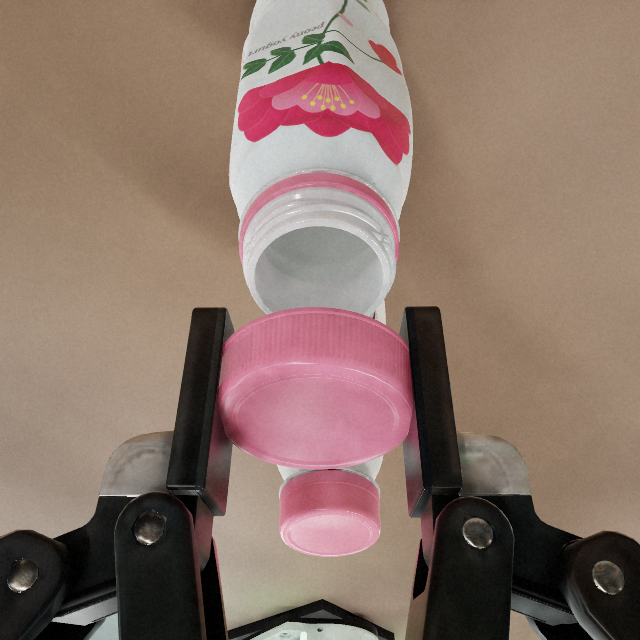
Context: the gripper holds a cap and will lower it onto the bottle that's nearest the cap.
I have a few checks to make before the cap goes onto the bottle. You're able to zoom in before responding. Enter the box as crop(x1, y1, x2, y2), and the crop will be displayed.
crop(130, 170, 470, 510)
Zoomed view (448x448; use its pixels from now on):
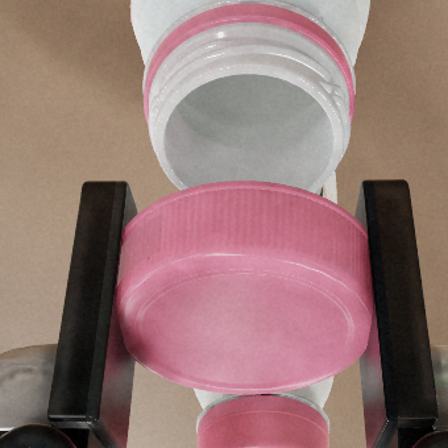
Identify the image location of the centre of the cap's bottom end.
[245, 269]
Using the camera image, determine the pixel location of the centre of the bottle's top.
[249, 146]
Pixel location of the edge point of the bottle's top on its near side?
[249, 63]
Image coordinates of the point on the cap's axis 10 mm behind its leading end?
[244, 323]
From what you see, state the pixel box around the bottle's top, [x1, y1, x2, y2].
[152, 64, 344, 215]
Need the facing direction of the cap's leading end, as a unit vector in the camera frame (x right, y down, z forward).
[0.01, -0.74, 0.67]
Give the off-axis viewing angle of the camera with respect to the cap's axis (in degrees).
53 degrees
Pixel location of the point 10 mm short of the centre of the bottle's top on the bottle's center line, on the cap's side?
[249, 182]
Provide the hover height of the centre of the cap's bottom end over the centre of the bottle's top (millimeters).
26.7 mm
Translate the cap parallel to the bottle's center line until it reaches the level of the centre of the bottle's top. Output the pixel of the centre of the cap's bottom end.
[246, 161]
